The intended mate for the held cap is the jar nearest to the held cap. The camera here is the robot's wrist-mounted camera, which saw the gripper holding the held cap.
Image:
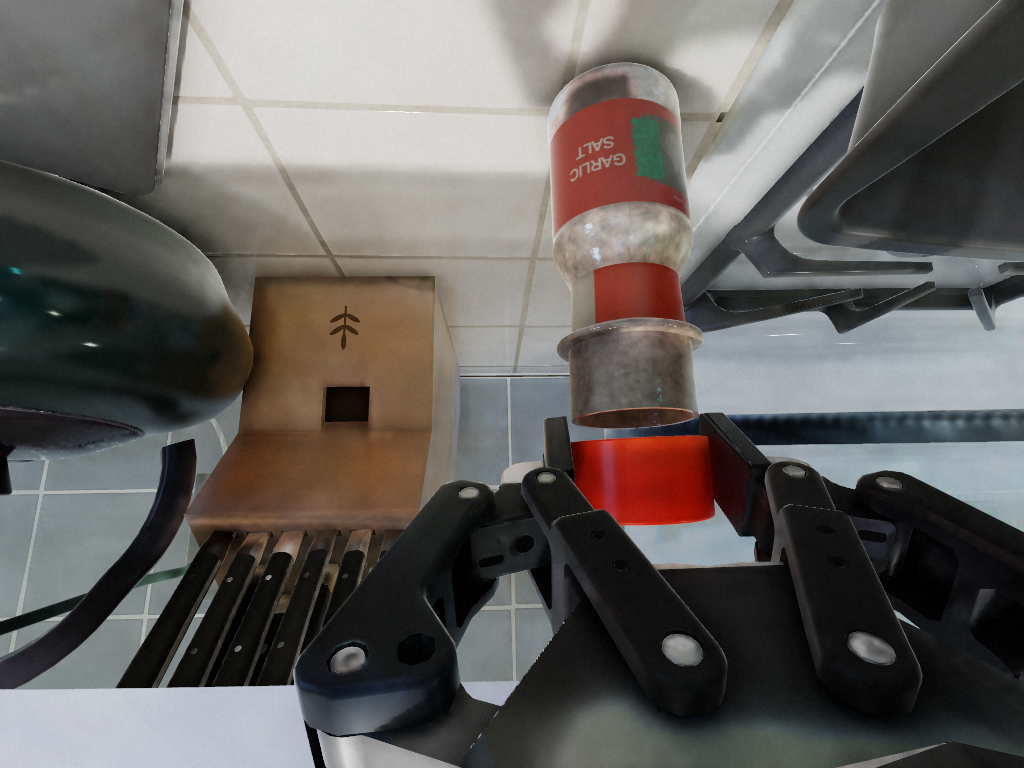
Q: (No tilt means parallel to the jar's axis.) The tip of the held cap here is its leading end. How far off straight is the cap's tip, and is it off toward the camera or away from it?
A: 5°, toward the camera
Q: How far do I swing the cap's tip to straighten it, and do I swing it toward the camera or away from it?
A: 5°, away from the camera
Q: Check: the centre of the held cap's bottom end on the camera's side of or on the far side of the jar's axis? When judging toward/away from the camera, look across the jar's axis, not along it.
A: Far side
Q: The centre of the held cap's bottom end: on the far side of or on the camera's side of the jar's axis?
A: Far side
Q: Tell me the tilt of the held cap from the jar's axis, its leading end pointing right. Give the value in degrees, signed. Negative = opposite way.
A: 0
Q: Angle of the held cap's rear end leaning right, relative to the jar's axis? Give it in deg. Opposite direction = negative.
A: 0
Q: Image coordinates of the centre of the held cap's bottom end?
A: (635, 439)
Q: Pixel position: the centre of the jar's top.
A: (633, 419)
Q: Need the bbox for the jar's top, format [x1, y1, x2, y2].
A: [571, 407, 698, 429]
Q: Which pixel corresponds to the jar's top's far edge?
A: (634, 428)
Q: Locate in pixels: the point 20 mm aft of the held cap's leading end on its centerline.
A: (640, 505)
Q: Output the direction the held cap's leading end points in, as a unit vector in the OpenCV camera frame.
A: [-0.04, -0.99, 0.15]
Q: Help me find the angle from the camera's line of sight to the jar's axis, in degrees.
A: 81°
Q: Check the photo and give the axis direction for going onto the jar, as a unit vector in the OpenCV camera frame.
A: [-0.02, -0.97, 0.24]
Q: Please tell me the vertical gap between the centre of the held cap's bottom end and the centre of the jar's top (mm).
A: 6 mm
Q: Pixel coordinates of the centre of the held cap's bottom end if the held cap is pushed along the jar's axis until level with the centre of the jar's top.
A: (633, 422)
